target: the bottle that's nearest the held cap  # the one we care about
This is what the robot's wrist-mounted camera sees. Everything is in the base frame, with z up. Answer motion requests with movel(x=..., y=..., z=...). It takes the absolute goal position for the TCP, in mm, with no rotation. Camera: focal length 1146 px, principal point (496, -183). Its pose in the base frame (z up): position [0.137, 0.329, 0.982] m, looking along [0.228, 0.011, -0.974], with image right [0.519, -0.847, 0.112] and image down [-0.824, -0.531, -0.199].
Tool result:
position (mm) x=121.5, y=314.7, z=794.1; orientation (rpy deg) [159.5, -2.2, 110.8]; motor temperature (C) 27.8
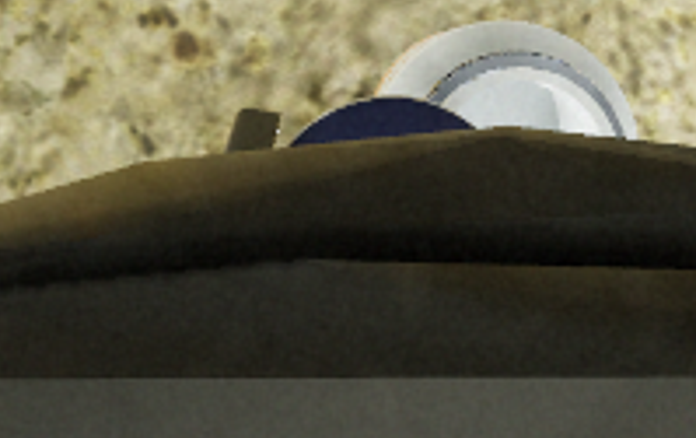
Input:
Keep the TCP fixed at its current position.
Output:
movel(x=121.5, y=314.7, z=794.1)
